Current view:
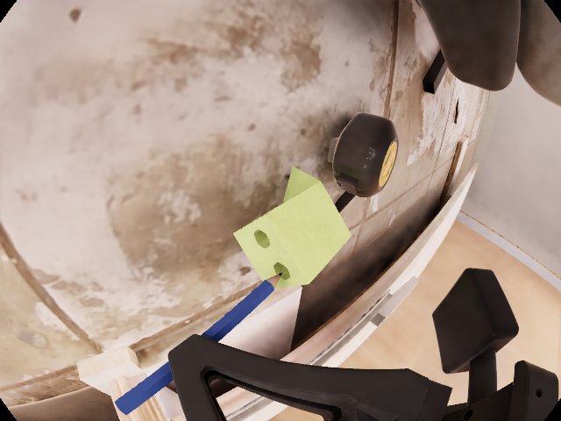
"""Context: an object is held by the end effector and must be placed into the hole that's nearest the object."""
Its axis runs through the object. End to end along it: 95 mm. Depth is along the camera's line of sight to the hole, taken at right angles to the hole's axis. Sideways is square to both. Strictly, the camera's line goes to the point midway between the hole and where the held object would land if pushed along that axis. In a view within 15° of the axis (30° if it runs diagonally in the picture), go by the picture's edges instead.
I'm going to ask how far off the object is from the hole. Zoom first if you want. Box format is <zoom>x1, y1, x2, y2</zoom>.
<zoom>230, 230, 330, 330</zoom>
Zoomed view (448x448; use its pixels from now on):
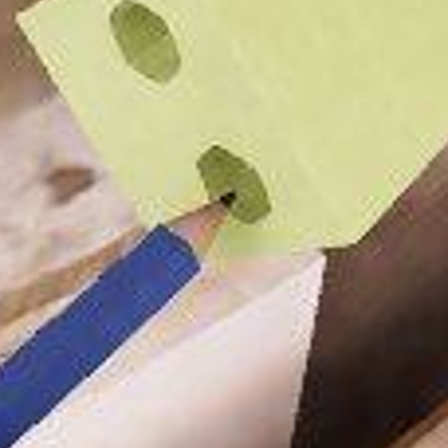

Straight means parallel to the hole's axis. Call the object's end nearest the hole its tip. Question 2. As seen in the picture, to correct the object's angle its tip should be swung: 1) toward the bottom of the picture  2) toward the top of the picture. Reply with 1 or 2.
1

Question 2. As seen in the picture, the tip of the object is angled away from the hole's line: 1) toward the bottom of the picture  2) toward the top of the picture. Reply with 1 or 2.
2

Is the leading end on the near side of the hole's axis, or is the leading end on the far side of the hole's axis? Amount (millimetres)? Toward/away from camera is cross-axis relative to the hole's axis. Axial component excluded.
near side, 3 mm

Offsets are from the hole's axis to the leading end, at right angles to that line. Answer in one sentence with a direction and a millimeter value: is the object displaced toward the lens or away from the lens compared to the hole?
It is displaced 3 mm toward the lens.

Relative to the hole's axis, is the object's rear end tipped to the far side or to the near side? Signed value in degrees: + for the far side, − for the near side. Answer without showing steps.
-0.1
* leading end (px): (237, 191)
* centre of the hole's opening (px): (233, 185)
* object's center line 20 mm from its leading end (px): (116, 304)
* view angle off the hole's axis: 56.2 degrees
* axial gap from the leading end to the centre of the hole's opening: 2 mm
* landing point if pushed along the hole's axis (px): (248, 181)
